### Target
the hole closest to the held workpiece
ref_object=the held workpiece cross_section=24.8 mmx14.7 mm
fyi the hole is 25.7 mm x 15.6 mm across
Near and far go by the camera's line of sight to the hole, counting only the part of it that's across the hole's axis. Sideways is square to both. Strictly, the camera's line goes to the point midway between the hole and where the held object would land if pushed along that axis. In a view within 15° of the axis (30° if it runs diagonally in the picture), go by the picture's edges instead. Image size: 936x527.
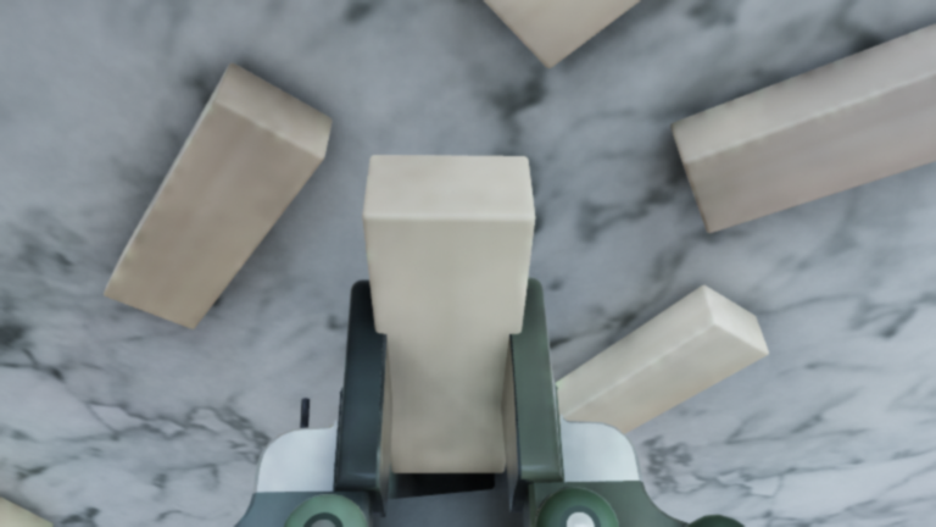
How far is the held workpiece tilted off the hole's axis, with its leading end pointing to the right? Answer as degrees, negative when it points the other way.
-13
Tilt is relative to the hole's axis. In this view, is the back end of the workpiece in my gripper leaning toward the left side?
No
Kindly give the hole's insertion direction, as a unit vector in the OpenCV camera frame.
[0.22, 0.66, 0.71]
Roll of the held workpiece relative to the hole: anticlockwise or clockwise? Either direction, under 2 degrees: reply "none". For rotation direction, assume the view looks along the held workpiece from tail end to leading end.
none
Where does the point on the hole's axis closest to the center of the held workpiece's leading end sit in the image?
(432, 448)
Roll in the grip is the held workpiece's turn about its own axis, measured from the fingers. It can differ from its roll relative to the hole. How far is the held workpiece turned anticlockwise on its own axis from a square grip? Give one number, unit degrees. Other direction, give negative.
-1
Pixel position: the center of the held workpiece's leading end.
(448, 444)
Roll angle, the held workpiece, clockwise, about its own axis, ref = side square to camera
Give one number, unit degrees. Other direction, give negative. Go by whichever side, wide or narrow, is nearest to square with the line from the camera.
0
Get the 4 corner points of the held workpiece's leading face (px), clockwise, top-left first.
(395, 416), (501, 416), (504, 474), (391, 474)
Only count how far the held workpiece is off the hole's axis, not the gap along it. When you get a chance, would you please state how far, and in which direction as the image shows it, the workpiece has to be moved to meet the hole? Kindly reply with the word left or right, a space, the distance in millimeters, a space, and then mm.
left 3.5 mm
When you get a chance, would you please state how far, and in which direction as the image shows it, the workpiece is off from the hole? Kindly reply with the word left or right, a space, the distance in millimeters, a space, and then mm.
right 3.5 mm
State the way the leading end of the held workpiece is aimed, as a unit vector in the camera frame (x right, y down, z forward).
[-0.02, 0.70, 0.72]
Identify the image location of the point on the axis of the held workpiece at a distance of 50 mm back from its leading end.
(448, 297)
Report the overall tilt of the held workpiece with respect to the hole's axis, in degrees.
14 degrees
